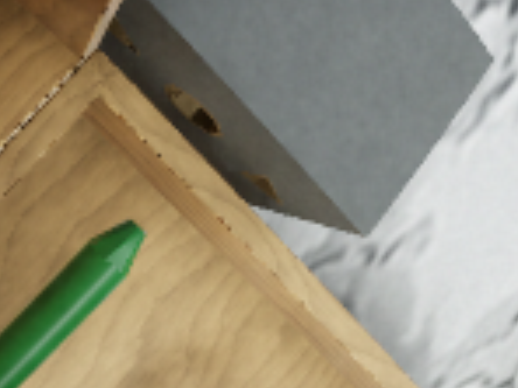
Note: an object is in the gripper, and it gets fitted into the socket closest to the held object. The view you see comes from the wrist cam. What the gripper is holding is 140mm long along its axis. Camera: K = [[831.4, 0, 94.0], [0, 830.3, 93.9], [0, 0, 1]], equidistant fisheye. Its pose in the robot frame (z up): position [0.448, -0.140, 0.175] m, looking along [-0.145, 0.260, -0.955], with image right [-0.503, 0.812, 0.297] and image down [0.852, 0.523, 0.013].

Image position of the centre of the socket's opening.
(193, 111)
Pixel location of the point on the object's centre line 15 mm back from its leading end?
(78, 288)
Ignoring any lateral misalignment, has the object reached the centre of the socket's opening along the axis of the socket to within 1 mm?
no
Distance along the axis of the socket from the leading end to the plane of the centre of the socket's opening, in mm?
22 mm
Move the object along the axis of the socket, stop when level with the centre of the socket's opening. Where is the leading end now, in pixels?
(221, 130)
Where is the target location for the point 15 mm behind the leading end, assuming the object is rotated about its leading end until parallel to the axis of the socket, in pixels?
(80, 290)
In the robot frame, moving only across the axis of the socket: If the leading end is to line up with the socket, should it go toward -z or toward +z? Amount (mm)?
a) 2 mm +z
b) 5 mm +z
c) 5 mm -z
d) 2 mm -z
c
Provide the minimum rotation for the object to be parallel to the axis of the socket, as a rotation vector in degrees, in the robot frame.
[-1, -5, 0]
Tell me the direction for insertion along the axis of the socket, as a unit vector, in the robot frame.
[-0.98, 0.21, 0.00]
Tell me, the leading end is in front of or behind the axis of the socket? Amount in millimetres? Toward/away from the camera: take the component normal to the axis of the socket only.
Hard to tell from this view: probably between 10 mm in front and 1 mm behind. I'd look again from closer, or from another side.
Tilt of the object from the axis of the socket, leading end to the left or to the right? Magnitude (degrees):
2 degrees right
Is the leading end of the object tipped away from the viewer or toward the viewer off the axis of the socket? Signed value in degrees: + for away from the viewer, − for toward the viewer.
-5
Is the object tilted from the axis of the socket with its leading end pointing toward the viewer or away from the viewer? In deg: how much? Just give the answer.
5 degrees toward
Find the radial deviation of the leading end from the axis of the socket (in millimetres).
7
